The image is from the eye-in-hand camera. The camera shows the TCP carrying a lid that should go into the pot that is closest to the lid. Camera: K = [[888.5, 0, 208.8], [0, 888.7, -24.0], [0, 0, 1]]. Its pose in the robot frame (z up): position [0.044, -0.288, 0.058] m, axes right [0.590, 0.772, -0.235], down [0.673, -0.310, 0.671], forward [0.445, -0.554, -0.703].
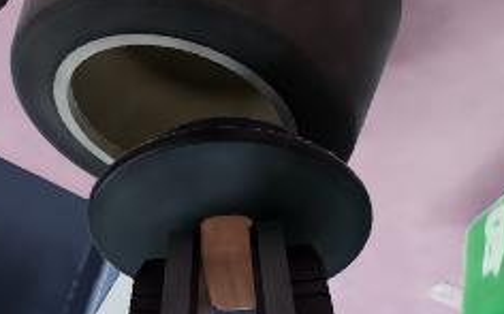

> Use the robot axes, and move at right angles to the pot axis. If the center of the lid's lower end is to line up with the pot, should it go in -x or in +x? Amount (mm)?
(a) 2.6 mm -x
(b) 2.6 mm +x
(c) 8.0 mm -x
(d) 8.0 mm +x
c

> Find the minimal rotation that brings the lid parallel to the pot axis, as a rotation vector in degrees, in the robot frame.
[12, -5, 0]

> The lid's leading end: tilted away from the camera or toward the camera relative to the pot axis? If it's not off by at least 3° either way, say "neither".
Away

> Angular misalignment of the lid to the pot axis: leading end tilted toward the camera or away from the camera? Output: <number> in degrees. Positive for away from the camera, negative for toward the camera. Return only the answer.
5.4

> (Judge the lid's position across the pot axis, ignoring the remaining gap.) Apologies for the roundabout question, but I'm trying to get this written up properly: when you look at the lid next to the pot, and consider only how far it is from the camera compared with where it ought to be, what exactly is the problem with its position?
It's too close to the camera

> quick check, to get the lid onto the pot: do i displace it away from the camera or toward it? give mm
away from the camera, 5.6 mm

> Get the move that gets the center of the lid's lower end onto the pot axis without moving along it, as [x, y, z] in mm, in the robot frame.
[-8.0, -14.9, 0.0]

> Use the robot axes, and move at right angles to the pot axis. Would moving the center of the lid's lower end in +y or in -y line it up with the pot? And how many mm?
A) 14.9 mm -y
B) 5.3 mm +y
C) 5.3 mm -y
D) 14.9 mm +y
A

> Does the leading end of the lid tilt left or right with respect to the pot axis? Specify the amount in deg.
11.6° left

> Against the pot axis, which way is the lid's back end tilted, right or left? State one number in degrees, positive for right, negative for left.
11.6

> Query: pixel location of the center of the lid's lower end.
(229, 177)

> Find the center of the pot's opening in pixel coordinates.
(173, 122)

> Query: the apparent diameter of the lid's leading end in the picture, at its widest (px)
189

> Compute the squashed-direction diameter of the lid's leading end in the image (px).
115

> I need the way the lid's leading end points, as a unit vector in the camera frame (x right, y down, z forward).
[0.02, -0.65, 0.76]

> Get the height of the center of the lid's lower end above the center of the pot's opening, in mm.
13.8

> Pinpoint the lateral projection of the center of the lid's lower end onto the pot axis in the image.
(157, 169)

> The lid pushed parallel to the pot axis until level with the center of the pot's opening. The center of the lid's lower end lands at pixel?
(242, 128)

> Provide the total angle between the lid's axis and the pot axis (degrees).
12.8
